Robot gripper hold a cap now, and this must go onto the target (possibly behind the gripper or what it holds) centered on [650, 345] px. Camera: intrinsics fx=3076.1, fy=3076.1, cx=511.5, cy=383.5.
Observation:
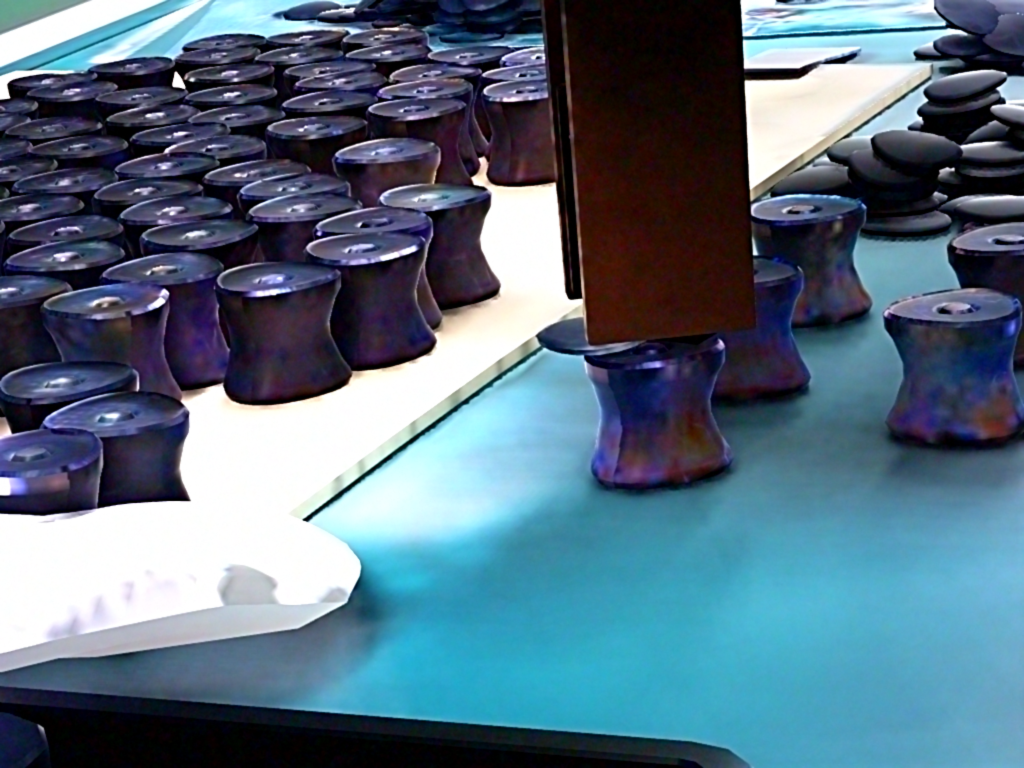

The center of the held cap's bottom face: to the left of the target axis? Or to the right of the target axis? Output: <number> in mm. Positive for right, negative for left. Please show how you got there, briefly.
Leading end at (597,338), target at (650,345)
Gap along the axis ≈ 1.9 mm
Pushed straight on, it lands at (598,349)
Its miss has a component of 51.7 px left
Scale that way ≈ 6.13 px/mm
Offset = 51.7 / 6.13 = 8.4 mm
Answer: -8.4
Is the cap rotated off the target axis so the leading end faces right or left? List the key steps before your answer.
Leading end at (597,338)
10 mm back along its center line: (591,278)
If it were straight, that would be at (593,278)
The difference has a component of 1.8 px left
At about 6.17 px/mm, that's 1.8 / 6.17 = 0.3 mm
Its upper end leans asin(0.3 / 10) = 2° that way, so its leading end points right
Answer: Right
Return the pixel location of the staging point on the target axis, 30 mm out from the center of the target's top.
(637,165)
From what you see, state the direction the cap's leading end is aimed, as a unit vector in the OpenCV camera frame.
[0.11, 0.96, 0.27]
